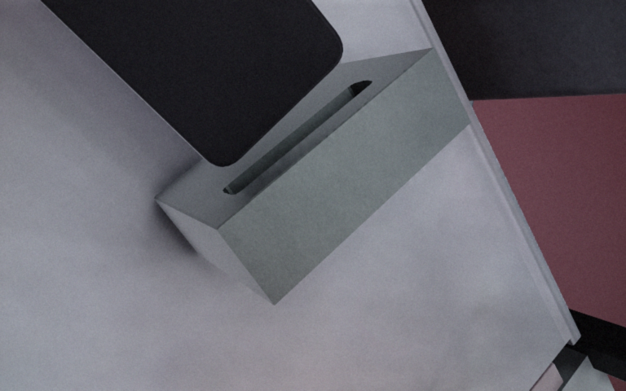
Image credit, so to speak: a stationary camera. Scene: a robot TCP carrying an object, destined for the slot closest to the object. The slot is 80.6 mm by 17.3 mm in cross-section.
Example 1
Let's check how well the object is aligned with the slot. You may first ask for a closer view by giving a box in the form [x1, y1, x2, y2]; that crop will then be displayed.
[180, 0, 470, 290]
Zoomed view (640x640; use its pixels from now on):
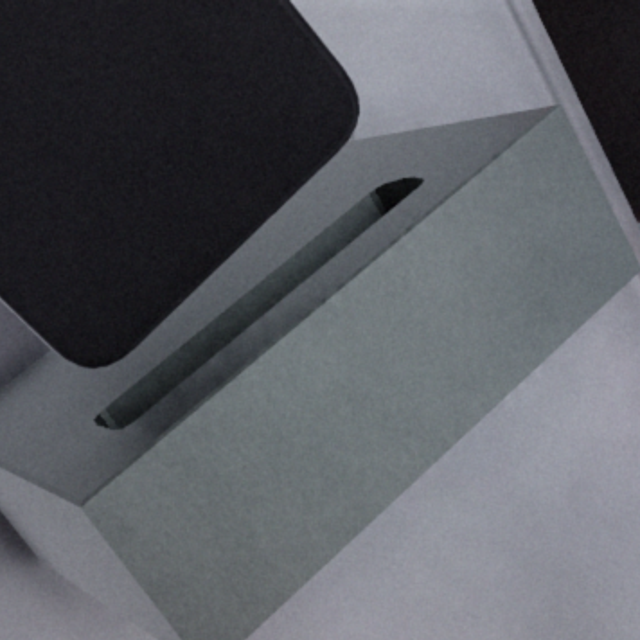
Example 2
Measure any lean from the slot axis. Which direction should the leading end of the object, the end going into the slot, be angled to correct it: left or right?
left
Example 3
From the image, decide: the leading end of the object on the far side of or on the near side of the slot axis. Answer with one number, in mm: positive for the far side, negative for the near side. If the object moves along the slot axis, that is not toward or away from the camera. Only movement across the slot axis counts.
0.0
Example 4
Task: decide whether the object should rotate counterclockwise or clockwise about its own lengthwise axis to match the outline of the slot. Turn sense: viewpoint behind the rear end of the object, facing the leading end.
counterclockwise
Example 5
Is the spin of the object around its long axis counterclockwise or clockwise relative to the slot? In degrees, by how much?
clockwise, 15°
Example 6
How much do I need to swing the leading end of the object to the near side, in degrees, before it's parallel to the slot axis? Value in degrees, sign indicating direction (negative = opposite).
2
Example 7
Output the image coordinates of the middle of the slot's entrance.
(264, 295)
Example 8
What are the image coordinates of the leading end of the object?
(233, 248)
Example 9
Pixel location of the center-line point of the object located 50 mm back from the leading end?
(42, 39)
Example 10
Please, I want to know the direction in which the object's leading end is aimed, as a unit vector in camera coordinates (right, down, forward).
[0.64, 0.65, 0.41]
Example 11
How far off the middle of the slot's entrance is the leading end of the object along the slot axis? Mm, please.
11.0 mm
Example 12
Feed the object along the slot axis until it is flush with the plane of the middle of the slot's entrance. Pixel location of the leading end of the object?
(263, 295)
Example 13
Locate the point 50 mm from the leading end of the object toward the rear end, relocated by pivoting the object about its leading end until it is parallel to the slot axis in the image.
(81, 8)
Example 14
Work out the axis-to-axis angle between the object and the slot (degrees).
10°
